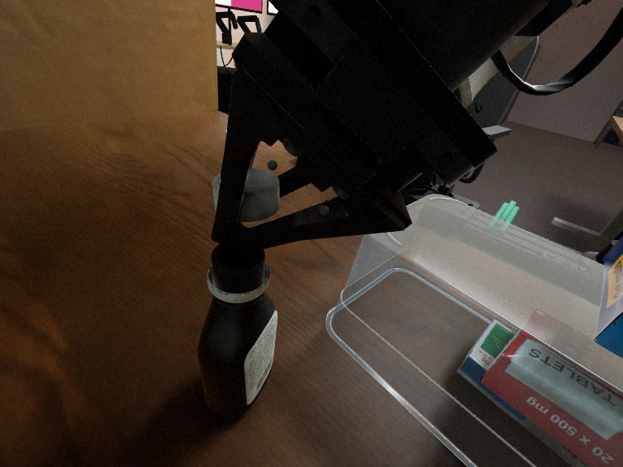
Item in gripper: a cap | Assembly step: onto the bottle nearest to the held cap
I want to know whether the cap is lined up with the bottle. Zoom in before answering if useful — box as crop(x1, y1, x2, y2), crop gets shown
crop(180, 150, 310, 280)
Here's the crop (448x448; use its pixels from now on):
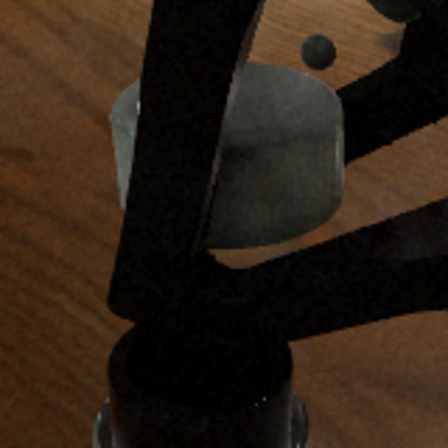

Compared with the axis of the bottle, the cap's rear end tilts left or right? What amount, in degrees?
Left, 4°

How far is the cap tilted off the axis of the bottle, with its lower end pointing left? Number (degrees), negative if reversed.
-4

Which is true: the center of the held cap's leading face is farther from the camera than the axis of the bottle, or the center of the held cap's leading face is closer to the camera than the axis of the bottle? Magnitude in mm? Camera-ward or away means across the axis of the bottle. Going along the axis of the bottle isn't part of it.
Farther, 15.5 mm

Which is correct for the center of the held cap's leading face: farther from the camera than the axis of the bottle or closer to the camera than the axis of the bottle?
Farther

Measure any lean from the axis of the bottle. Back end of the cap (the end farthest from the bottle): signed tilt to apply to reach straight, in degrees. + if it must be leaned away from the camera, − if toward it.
-2°

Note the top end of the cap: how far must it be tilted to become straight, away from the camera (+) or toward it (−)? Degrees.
-2°

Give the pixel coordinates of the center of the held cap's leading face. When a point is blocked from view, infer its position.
[234, 192]

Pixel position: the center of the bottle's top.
[201, 357]

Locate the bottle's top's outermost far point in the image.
[202, 302]

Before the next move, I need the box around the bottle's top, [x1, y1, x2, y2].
[106, 304, 293, 419]

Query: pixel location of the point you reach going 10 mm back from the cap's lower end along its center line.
[230, 127]

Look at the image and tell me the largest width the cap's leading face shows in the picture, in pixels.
224 px

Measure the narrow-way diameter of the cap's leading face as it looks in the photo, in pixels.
105 px

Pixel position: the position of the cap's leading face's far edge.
[233, 144]

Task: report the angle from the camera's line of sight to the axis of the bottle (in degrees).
51°

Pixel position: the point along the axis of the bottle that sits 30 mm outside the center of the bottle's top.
[197, 162]

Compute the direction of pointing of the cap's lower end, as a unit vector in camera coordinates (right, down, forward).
[-0.06, 0.83, 0.55]

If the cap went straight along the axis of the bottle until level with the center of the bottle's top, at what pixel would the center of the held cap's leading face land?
[234, 290]

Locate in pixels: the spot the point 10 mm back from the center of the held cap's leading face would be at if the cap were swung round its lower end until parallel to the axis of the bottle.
[234, 128]

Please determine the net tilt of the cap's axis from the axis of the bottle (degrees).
4°
